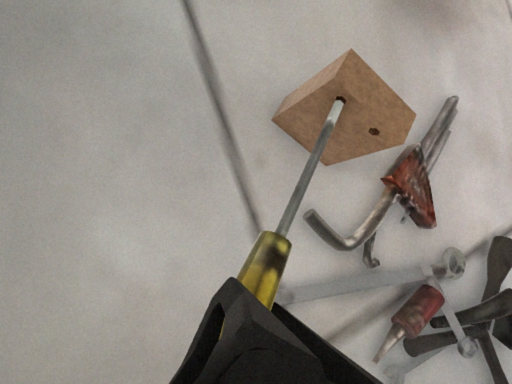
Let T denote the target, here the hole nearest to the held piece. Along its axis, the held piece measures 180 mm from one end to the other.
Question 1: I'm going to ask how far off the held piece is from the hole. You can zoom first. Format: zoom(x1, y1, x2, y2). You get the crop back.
zoom(290, 70, 390, 170)
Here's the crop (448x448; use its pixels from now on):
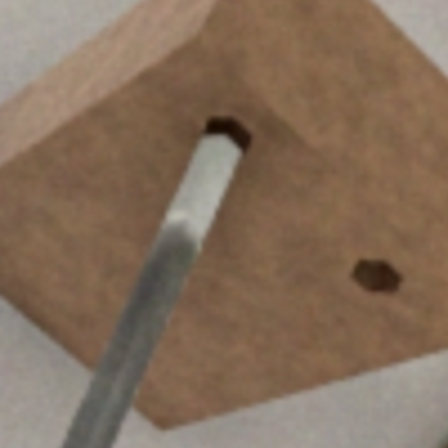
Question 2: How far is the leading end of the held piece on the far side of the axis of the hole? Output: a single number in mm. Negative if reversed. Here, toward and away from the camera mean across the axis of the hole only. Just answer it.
0
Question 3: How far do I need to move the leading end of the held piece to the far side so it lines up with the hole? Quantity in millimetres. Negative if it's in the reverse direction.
0
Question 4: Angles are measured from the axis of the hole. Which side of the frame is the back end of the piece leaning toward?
Right
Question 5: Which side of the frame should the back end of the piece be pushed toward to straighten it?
Left
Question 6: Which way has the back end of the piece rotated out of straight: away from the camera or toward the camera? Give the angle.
Toward the camera, 9.3°
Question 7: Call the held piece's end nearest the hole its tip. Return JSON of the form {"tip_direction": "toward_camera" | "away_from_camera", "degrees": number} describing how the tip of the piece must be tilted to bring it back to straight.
{"tip_direction": "toward_camera", "degrees": 9.3}
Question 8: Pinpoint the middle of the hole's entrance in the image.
(226, 136)
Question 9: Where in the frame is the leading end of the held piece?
(219, 151)
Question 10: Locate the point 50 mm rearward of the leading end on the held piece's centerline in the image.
(102, 421)
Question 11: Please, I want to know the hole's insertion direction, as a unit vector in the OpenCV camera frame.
[0.48, -0.81, 0.32]
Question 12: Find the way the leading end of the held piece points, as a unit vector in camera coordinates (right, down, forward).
[0.40, -0.78, 0.47]
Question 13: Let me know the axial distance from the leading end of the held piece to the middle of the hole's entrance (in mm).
3 mm
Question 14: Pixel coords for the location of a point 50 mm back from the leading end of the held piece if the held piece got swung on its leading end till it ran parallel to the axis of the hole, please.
(59, 438)
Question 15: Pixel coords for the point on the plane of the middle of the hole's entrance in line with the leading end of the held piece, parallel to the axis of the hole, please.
(227, 135)
